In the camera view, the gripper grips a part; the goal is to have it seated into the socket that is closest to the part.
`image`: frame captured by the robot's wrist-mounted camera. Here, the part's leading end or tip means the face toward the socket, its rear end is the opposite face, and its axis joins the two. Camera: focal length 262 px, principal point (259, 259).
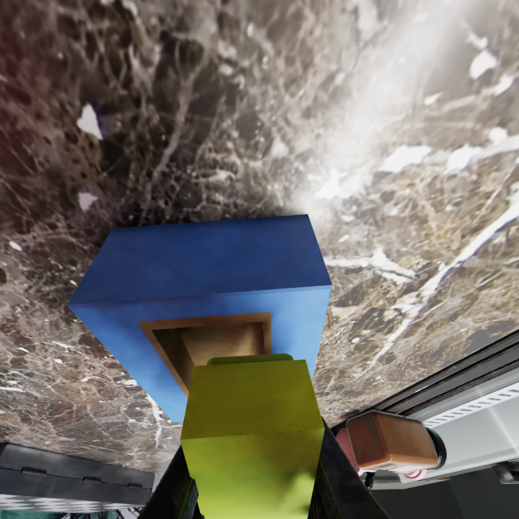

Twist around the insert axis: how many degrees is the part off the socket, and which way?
3°, clockwise
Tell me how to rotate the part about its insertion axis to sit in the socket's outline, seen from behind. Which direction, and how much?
Counterclockwise, 3 degrees
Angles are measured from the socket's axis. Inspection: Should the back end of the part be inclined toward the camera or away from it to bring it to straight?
The back end should be inclined 15° away from the camera.
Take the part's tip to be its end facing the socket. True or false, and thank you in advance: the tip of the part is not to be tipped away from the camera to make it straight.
True
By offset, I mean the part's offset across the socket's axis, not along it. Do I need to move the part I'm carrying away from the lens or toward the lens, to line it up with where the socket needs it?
I need to move it away from the lens.
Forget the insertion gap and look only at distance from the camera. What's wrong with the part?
Too close to the camera.
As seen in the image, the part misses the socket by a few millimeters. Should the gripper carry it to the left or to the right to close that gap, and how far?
To the left, 11.4 mm
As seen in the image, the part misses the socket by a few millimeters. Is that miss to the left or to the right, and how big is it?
To the right, 11.4 mm
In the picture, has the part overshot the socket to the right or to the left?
It has overshot to the right.
